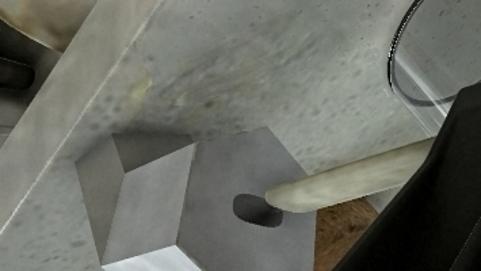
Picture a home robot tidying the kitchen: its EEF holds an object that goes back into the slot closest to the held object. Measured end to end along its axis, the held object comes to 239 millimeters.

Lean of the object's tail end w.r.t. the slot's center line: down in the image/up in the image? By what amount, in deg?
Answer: 0°

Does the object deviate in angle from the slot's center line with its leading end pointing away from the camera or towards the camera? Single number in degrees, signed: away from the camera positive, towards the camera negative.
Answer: +1

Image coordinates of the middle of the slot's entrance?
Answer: (258, 210)

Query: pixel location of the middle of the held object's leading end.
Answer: (282, 202)

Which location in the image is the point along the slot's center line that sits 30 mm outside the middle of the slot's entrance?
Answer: (323, 191)

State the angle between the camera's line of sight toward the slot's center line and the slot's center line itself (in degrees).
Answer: 41

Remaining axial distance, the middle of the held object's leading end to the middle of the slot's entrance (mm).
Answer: 12.0 mm

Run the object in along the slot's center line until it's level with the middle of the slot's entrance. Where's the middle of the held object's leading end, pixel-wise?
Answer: (258, 209)

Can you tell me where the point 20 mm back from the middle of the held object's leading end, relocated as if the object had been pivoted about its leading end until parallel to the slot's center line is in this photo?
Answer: (327, 188)
